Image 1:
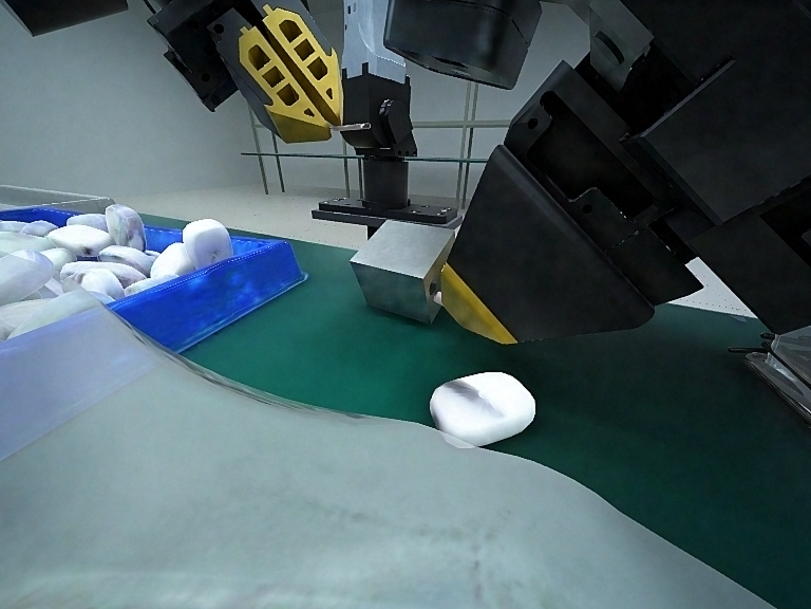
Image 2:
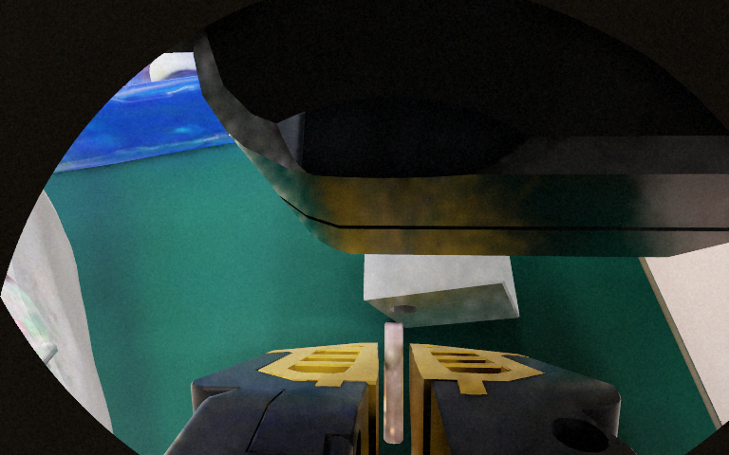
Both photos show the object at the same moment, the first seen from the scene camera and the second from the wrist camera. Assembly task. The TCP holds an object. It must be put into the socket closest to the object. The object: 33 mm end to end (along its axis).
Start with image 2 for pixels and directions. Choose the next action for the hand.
Swing the object's tail end 15° nearer to the camera, pivoting on its leading end. Move the object 3.3 mm to the right and 2.4 mm nearer to the camera. Then push it straight in.
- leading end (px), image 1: (436, 295)
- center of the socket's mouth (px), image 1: (432, 287)
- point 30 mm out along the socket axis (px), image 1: (492, 302)
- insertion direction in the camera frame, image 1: [-0.86, -0.25, 0.43]
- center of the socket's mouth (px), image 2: (404, 309)
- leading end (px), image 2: (393, 322)
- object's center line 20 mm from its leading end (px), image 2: (393, 392)
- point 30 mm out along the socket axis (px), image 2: (407, 419)
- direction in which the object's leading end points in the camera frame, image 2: [0.02, -0.97, 0.23]
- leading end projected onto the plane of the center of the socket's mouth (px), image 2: (393, 311)
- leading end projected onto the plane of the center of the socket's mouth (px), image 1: (429, 294)
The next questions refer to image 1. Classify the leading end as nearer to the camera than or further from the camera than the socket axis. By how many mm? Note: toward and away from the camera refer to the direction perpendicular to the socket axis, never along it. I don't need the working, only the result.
1.6 mm nearer
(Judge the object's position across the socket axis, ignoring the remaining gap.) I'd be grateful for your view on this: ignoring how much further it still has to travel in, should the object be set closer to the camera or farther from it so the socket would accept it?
farther
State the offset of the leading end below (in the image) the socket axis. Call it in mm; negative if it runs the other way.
+3.7
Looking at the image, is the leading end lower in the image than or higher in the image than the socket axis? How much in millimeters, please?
3.7 mm lower
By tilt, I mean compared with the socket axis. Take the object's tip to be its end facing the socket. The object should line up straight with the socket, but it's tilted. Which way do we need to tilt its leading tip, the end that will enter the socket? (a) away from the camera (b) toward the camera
a
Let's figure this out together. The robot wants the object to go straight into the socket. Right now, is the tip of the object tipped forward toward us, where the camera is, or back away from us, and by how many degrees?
Forward toward us, 6 degrees.
